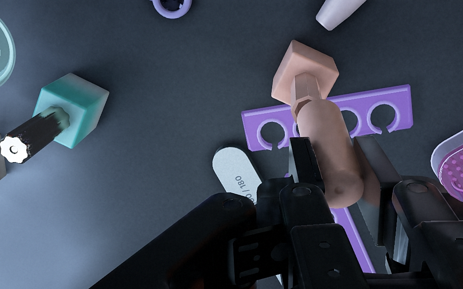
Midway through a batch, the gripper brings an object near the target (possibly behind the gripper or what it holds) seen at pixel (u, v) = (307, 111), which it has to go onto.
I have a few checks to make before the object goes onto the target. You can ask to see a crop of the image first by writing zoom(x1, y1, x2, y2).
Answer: zoom(260, 90, 370, 200)
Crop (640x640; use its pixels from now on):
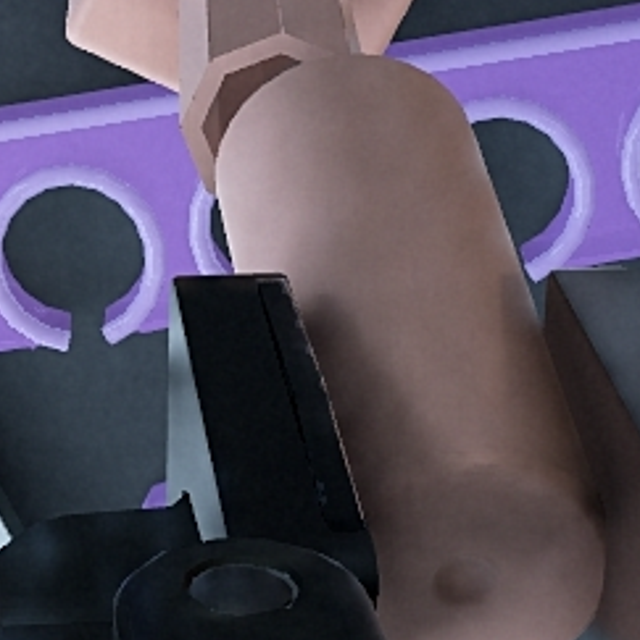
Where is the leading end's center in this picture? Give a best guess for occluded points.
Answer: (345, 169)
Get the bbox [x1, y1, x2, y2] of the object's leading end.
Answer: [215, 54, 476, 278]
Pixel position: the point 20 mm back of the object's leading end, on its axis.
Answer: (389, 322)
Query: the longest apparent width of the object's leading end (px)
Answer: 263
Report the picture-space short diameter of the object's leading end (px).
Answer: 221
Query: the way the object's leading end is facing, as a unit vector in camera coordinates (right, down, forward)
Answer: [0.01, -0.53, 0.85]
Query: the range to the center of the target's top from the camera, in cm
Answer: 20.4 cm
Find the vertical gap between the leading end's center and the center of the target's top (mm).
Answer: 4
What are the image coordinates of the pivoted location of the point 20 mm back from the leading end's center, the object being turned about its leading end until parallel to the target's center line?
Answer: (363, 268)
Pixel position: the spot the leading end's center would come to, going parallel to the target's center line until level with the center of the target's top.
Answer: (342, 152)
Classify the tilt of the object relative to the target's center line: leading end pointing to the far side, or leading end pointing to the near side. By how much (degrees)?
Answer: 12 degrees to the near side
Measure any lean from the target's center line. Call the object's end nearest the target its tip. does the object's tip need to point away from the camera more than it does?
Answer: yes
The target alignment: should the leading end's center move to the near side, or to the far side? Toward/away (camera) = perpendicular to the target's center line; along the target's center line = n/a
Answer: near side
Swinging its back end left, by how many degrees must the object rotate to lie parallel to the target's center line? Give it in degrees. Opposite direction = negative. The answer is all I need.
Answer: 3
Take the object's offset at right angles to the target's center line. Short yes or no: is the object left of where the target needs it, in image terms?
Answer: No
